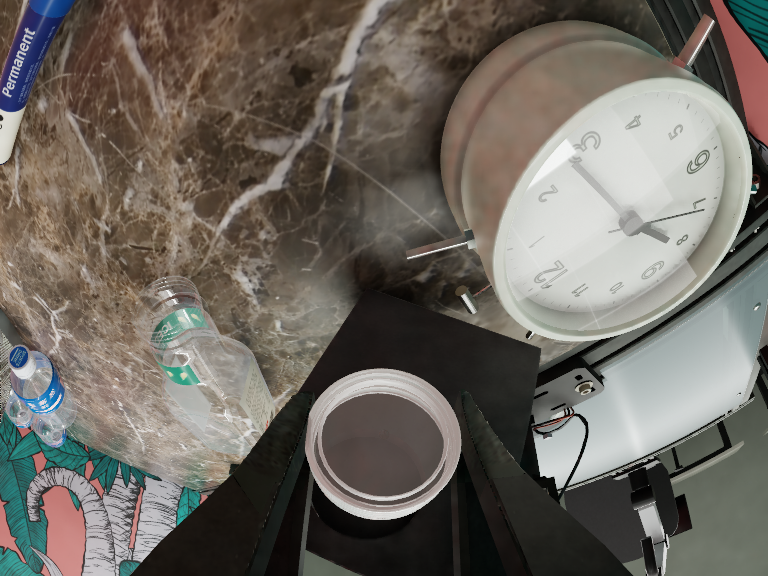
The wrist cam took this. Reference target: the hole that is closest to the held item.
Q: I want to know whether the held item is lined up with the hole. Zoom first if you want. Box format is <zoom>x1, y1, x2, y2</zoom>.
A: <zoom>280, 350, 500, 570</zoom>
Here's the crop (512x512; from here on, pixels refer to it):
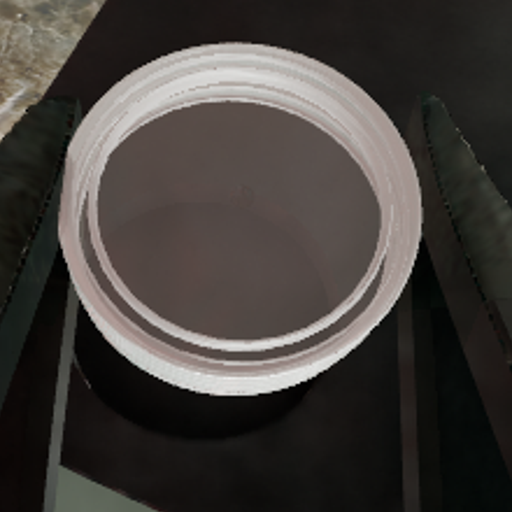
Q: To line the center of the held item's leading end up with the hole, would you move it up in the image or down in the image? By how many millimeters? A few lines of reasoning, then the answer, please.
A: Leading end at (233, 236), hole at (201, 307)
Gap along the axis ≈ 28.6 mm
Pushed straight in, it lands at (224, 289)
Its miss has a component of 17.8 px up in the image
Scale that way ≈ 6.0 px/mm
Offset = 17.8 / 6.0 = 3.0 mm
=> Down, 3.0 mm
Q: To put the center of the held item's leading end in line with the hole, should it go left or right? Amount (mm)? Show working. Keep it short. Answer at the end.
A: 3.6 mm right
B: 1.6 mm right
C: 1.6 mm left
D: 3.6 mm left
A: Leading end at (233, 236), hole at (201, 307)
Gap along the axis ≈ 28.6 mm
Pushed straight in, it lands at (224, 289)
Its miss has a component of 23.1 px right
Scale that way ≈ 6.48 px/mm
Offset = 23.1 / 6.48 = 3.6 mm
=> D
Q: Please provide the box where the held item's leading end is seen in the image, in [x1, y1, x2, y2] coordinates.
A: [69, 94, 393, 395]
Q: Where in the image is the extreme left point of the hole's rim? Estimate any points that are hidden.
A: (62, 298)
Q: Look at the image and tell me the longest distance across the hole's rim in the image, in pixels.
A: 277 px
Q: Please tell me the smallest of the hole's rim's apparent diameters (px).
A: 256 px
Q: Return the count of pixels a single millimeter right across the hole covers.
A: 6.5
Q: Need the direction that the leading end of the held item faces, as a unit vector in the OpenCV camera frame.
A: [-0.07, 0.69, 0.72]
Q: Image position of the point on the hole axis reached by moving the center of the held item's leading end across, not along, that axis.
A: (204, 258)
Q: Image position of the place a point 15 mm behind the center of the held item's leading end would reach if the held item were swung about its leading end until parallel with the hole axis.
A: (239, 196)
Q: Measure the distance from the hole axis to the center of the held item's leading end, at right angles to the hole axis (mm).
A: 4.6 mm
